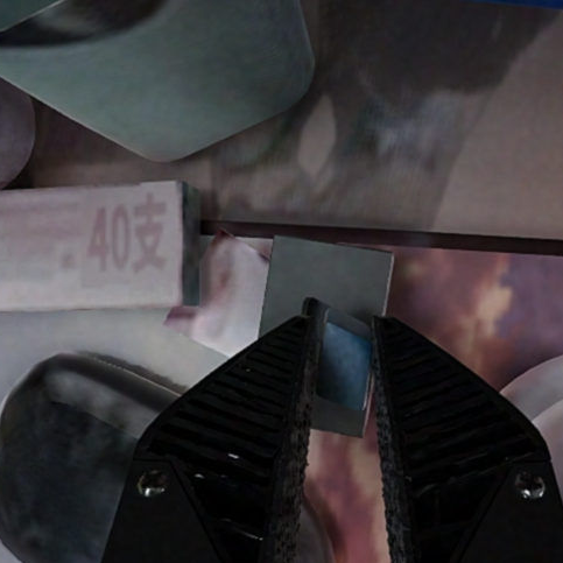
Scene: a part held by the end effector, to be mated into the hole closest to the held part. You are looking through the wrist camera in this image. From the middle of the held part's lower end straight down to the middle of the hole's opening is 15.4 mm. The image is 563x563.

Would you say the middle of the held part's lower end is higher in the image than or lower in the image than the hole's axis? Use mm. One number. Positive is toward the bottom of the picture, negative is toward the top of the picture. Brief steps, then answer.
Leading end at (345, 348), hole at (325, 344)
Gap along the axis ≈ 15.4 mm
Pushed straight in, it lands at (350, 343)
Its miss has a component of 1.0 px toward the top of the picture
Scale that way ≈ 3.56 px/mm
Offset = 1.0 / 3.56 = 0.3 mm
Final answer: -0.3
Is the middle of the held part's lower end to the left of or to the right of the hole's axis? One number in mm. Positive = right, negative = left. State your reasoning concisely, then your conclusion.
Leading end at (345, 348), hole at (325, 344)
Gap along the axis ≈ 15.4 mm
Pushed straight in, it lands at (350, 343)
Its miss has a component of 25.1 px right
Scale that way ≈ 3.54 px/mm
Offset = 25.1 / 3.54 = 7.1 mm
Final answer: 7.1
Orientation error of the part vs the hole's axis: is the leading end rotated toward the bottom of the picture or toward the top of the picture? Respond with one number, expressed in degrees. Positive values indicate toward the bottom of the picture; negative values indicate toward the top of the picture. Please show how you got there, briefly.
Leading end at (345, 348)
10 mm back along its center line: (345, 360)
If it were straight, that would be at (341, 351)
The difference has a component of 9.4 px toward the bottom of the picture
At about 4.23 px/mm, that's 9.4 / 4.23 = 2.2 mm
Its rear end leans asin(2.2 / 10) = 13° that way, so its leading end points toward the top of the picture
Final answer: -13
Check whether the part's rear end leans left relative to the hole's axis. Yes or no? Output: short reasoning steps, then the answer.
Leading end at (345, 348)
10 mm back along its center line: (345, 360)
If it were straight, that would be at (341, 351)
The difference has a component of 3.4 px right
At about 4.21 px/mm, that's 3.4 / 4.21 = 0.8 mm
Its rear end leans asin(0.8 / 10) = 5° that way, so its leading end points left
Final answer: No
